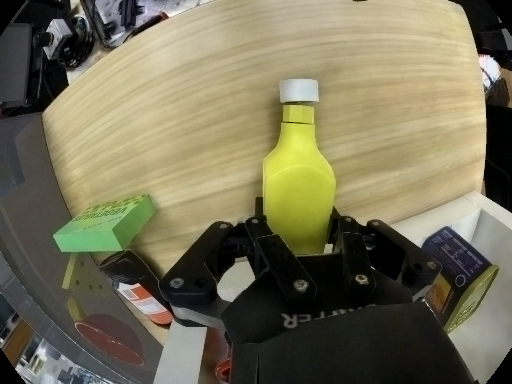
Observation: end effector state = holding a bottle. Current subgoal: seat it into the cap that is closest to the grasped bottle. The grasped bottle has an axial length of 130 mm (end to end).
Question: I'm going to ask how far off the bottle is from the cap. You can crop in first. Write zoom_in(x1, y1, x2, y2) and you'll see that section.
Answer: zoom_in(240, 80, 370, 210)
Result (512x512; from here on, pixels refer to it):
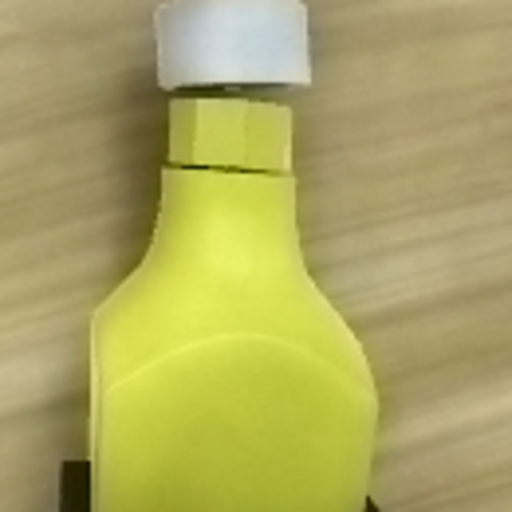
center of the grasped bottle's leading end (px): (232, 104)
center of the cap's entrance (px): (235, 85)
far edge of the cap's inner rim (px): (235, 87)
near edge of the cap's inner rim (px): (235, 83)
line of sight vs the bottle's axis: 85.5°
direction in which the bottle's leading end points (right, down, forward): [0.02, -0.94, -0.34]
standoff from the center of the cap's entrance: 3 mm
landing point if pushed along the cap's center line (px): (231, 85)
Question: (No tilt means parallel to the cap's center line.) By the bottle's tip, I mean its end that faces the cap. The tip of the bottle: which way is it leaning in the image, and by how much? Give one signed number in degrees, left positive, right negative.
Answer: -4.9°
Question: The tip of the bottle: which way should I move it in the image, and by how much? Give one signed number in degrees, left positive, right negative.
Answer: 4.9°
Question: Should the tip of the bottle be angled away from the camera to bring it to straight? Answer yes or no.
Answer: no
